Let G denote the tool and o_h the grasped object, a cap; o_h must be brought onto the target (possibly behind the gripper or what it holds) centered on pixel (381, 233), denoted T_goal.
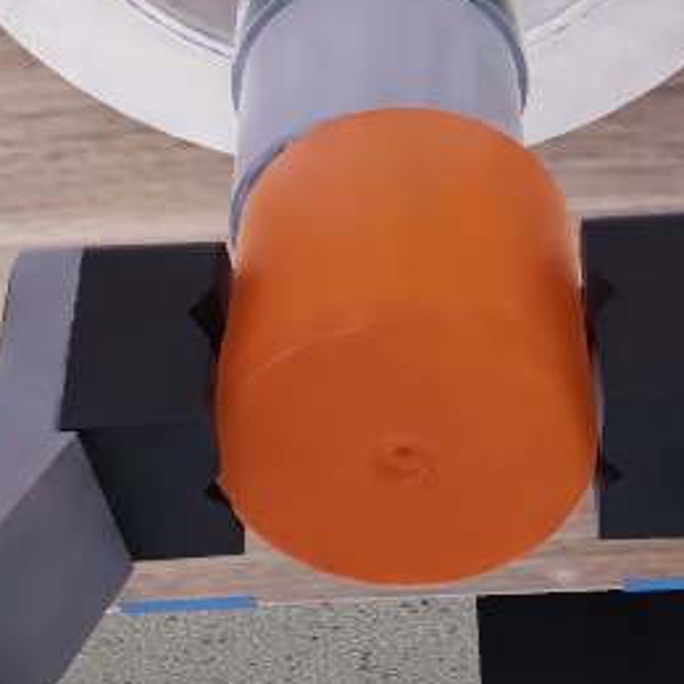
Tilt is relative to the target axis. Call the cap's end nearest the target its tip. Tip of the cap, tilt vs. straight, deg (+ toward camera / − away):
-7°
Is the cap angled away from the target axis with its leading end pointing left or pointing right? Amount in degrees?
right, 1 degree
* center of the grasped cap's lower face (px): [405, 250]
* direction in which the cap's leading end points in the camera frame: [0.03, -0.60, 0.80]
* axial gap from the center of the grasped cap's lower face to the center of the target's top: 2 mm
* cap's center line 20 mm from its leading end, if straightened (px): [409, 444]
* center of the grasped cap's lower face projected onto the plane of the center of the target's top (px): [404, 232]
